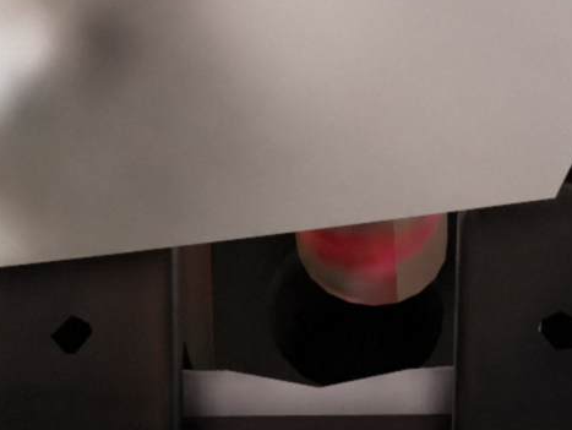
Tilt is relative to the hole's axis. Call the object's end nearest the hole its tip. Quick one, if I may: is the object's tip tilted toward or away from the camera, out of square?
Toward
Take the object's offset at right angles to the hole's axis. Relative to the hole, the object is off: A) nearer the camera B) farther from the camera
B
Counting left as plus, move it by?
3.5 mm
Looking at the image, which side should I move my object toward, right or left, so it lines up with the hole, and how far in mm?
Left, 3.5 mm
